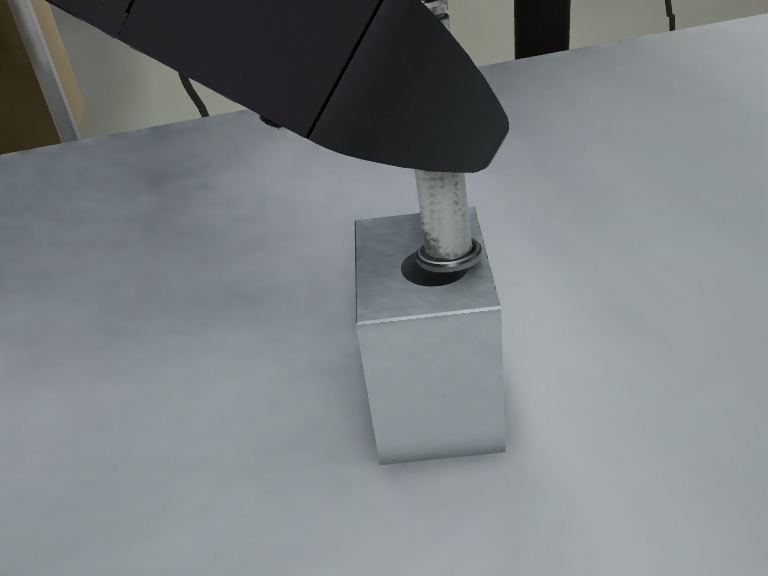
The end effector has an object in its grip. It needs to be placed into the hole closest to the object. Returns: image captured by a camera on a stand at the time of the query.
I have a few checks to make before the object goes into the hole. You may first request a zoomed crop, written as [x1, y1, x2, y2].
[370, 140, 520, 290]
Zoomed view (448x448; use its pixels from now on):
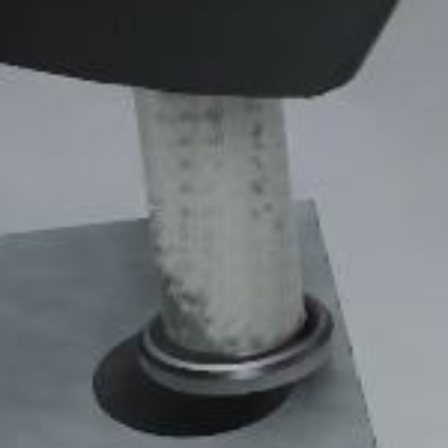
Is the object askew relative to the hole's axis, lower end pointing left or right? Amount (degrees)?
2° right
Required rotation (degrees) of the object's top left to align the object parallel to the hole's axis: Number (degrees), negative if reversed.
-2
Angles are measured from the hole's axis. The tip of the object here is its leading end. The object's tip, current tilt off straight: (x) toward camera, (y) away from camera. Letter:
x
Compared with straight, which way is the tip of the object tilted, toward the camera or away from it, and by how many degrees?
Toward the camera, 6°
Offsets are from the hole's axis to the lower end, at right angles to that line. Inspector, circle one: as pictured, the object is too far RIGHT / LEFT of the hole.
Right
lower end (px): [237, 350]
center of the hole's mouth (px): [194, 376]
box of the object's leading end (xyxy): [140, 304, 334, 399]
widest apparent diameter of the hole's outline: 205 px
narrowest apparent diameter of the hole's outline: 117 px
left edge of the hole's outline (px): [92, 385]
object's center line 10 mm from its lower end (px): [223, 232]
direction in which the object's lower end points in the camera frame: [0.14, 0.86, 0.50]
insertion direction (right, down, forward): [0.11, 0.80, 0.59]
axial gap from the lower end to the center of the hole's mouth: 2 mm
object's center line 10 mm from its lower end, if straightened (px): [228, 239]
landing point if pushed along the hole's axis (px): [238, 369]
